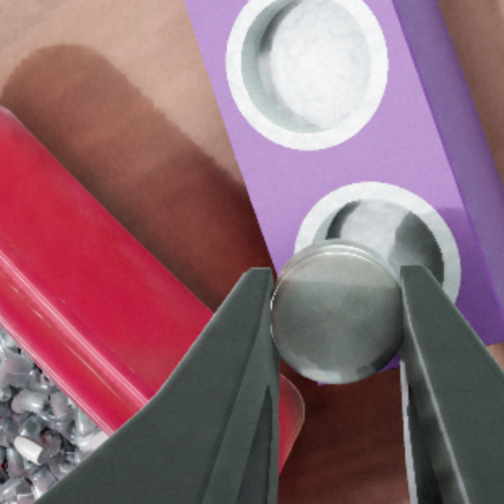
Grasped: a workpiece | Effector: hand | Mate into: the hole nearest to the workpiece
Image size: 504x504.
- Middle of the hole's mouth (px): [375, 267]
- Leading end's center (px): [337, 301]
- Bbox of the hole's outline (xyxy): [309, 199, 443, 333]
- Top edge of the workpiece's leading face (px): [337, 238]
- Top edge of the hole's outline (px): [375, 198]
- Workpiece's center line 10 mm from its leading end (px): [336, 317]
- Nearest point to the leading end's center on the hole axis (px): [340, 298]
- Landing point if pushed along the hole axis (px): [372, 270]
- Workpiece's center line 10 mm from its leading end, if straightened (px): [310, 325]
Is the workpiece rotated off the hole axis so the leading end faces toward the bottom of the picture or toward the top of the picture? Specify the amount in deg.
Down, 7°
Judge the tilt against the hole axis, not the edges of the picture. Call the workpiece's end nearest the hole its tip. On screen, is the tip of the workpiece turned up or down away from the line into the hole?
down
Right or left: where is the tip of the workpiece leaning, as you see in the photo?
left
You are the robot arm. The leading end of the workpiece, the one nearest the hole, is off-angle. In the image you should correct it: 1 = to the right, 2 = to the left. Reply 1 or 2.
1
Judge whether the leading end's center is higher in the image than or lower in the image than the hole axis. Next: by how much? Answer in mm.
Lower, 0.5 mm
